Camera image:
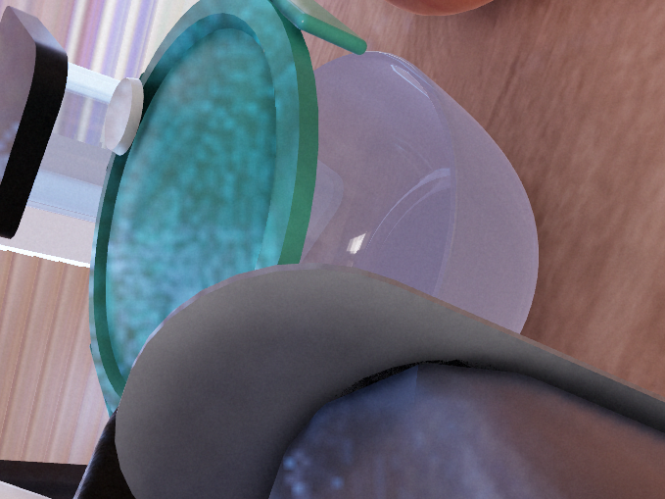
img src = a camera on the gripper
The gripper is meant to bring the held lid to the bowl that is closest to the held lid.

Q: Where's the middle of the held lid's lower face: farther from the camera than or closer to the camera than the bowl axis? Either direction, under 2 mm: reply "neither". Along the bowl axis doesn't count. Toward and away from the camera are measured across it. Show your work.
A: Leading end at (228,234), bowl at (301,252)
Gap along the axis ≈ 26.7 mm
Pushed straight on, it lands at (291,251)
Its miss has a component of 10.3 px farther from the camera
Scale that way ≈ 1.57 px/mm
Offset = 10.3 / 1.57 = 6.6 mm
Final answer: Farther
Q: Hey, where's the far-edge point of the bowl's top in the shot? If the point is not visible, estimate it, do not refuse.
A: (213,229)
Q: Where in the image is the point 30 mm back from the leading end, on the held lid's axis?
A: (150,215)
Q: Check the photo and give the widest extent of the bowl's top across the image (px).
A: 406 px
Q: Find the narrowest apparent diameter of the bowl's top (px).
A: 235 px
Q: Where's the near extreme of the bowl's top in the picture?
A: (441,289)
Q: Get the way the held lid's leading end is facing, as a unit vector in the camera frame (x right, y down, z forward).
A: [0.86, 0.11, 0.50]
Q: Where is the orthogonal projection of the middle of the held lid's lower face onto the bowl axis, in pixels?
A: (238,236)
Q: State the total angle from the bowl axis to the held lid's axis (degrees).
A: 1°
